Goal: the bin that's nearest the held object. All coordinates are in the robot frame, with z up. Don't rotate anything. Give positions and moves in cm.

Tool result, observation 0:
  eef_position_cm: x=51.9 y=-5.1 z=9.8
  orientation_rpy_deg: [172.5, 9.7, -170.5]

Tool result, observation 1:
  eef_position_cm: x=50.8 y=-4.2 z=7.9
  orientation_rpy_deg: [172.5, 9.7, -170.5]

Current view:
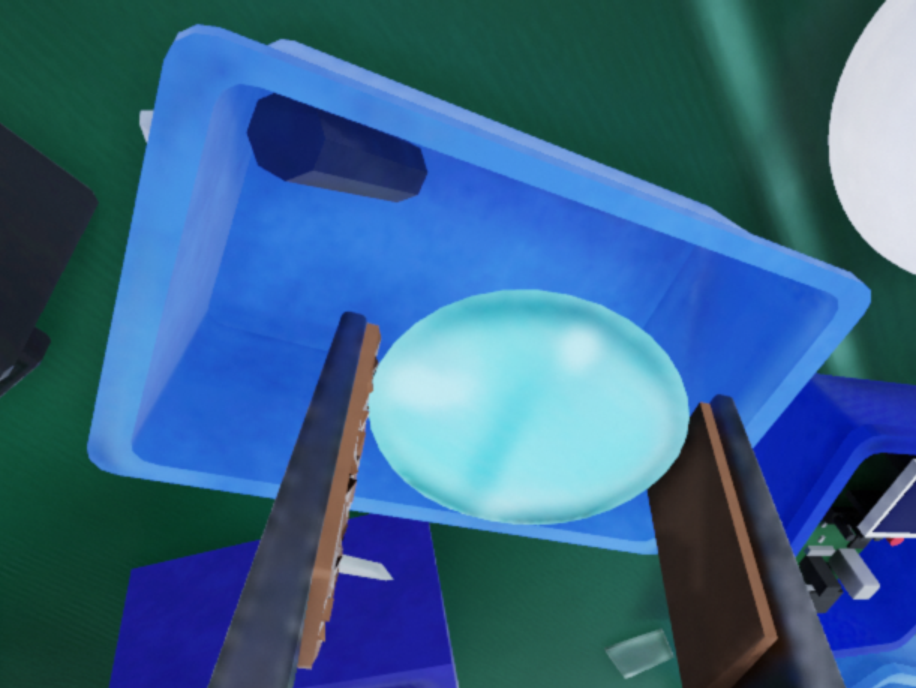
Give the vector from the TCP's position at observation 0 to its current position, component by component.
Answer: x=-1.1 y=0.9 z=-1.9
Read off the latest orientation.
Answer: [172.5, 9.7, -170.5]
